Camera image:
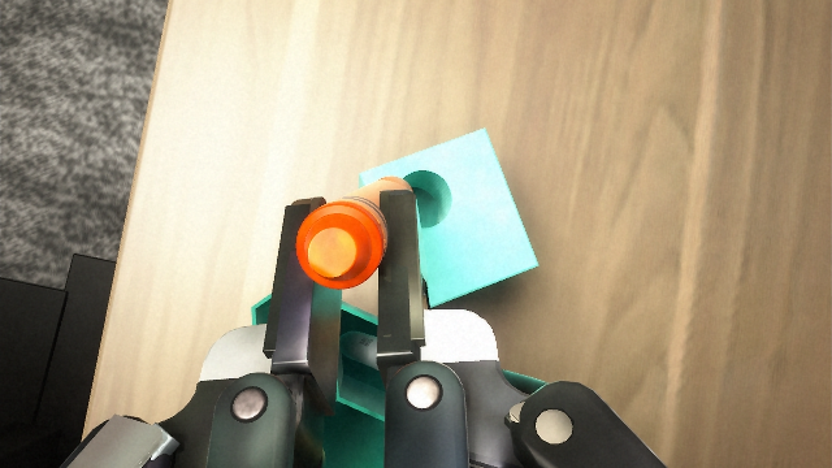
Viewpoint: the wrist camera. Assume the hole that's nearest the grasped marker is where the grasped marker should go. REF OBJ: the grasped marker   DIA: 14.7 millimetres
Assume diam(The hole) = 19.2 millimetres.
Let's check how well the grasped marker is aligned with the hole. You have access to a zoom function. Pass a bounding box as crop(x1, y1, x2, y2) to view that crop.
crop(250, 80, 480, 310)
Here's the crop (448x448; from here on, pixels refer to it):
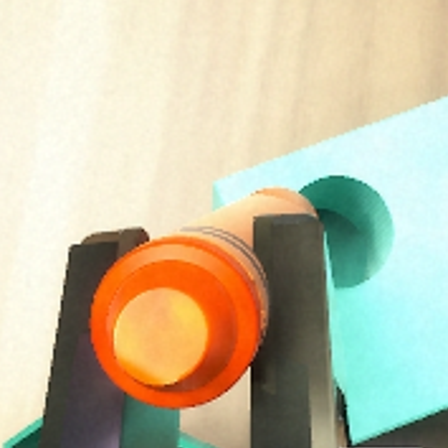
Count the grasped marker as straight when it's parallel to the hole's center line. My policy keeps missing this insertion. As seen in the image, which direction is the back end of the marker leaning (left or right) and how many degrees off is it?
Left, 8 degrees
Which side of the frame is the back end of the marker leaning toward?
Left
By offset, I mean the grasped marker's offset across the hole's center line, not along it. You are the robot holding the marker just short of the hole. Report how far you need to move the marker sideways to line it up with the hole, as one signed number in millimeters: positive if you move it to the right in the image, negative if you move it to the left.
+11 mm
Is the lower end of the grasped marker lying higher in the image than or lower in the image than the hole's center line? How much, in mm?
0 mm
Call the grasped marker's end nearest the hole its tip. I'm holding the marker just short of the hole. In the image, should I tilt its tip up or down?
Down
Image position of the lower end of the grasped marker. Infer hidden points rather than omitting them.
(276, 230)
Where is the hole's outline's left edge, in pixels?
(281, 231)
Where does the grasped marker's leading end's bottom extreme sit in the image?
(277, 274)
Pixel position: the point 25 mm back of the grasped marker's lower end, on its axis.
(263, 242)
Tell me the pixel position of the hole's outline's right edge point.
(394, 232)
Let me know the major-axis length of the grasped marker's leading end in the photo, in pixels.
88
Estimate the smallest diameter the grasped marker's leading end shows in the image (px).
86
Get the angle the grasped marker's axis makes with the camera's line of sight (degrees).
6
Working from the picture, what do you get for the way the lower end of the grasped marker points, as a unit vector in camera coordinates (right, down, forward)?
[0.05, -0.12, 0.99]
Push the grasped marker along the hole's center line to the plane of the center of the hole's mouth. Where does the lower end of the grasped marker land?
(275, 234)
